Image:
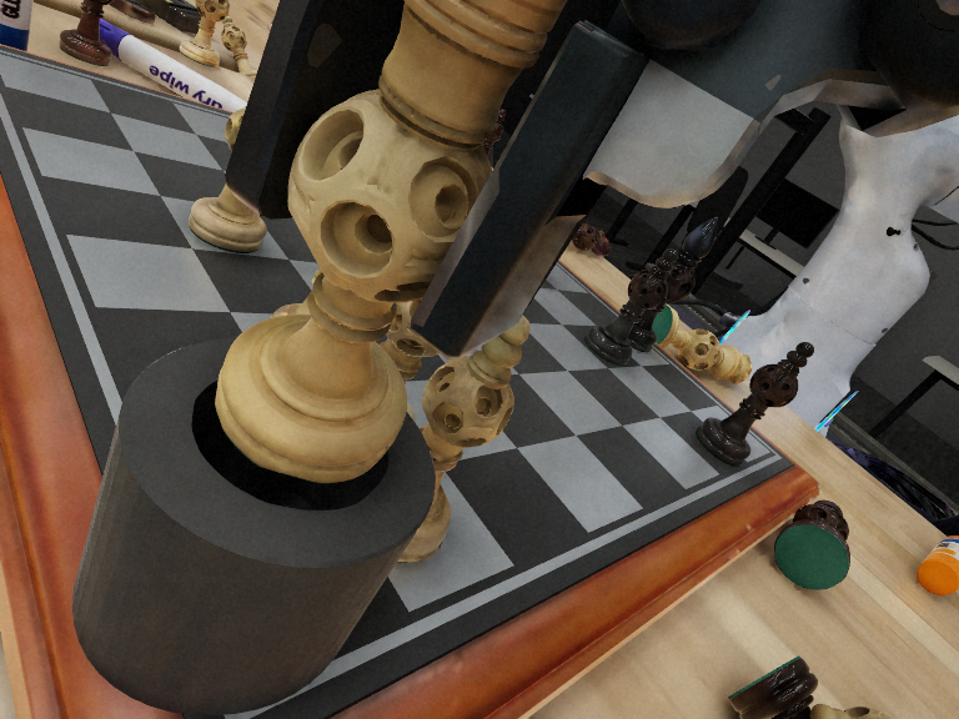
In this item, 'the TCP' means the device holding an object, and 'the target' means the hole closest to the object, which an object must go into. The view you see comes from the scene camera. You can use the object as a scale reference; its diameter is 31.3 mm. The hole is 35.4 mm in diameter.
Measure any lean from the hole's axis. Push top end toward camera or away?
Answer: away
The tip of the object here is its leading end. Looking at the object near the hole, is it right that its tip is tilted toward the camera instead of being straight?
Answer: No
